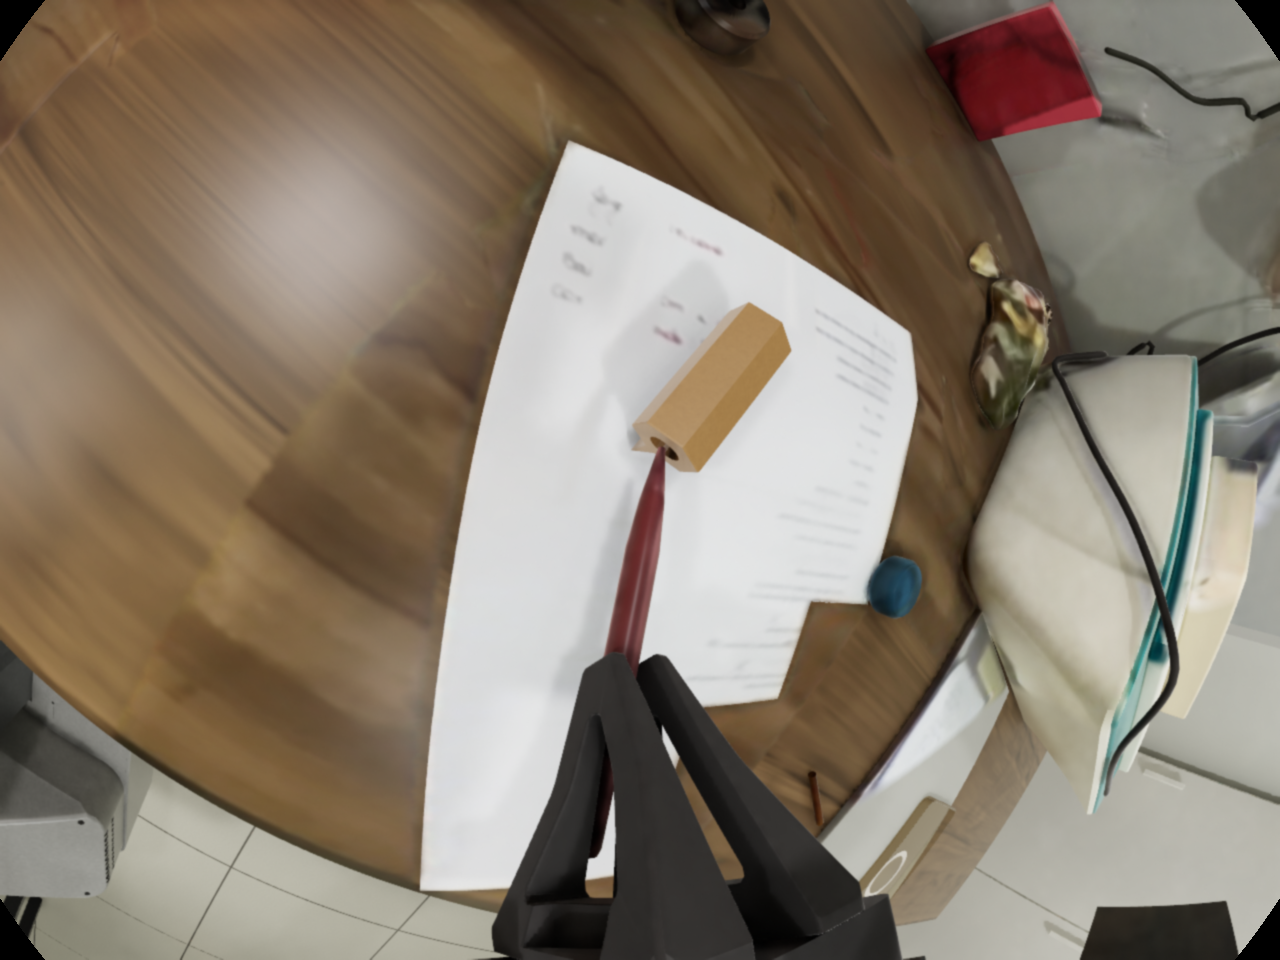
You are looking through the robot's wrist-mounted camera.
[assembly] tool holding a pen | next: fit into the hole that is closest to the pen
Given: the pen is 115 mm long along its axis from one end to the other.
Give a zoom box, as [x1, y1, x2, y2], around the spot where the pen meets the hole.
[530, 380, 720, 570]
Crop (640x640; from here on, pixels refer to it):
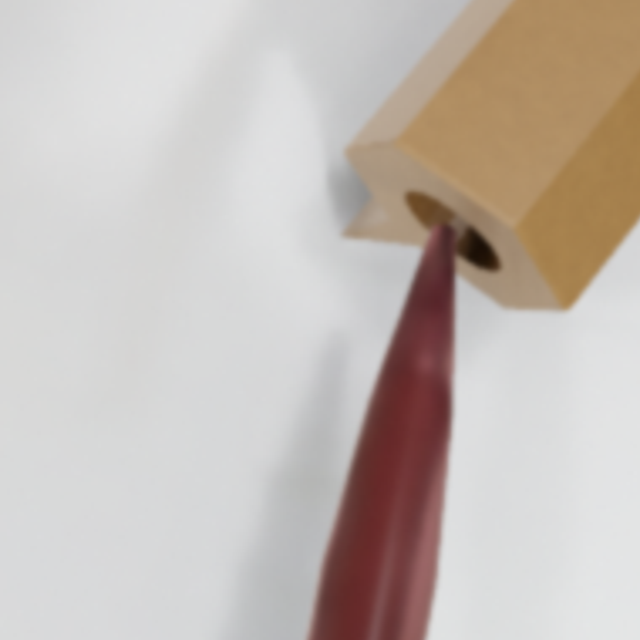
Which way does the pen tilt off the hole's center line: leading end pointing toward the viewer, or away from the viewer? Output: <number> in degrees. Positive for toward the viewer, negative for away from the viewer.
-6
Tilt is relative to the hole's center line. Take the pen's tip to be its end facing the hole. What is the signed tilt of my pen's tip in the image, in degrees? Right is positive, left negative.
-27°
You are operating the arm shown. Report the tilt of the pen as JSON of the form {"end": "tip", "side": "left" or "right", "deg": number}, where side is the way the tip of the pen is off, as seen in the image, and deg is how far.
{"end": "tip", "side": "left", "deg": 27}
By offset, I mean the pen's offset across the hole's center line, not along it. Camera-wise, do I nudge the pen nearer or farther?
farther
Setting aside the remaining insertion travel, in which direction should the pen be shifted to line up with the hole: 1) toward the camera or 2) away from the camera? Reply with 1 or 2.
2
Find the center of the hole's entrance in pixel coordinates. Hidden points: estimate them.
(452, 231)
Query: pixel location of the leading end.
(445, 222)
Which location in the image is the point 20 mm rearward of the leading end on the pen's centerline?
(401, 455)
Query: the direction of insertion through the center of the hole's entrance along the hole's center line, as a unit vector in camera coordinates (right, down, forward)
[0.62, -0.76, 0.21]
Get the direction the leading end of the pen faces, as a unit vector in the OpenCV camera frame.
[0.19, -0.94, 0.27]
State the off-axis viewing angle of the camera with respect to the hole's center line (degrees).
74 degrees
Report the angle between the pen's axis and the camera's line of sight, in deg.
70 degrees
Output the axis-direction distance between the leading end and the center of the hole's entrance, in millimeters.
2 mm
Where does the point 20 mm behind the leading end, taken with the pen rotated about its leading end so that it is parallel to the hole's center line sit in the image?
(294, 408)
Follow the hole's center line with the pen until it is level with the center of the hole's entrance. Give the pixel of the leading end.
(456, 208)
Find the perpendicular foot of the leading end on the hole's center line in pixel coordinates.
(441, 245)
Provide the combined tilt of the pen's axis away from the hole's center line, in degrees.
27 degrees
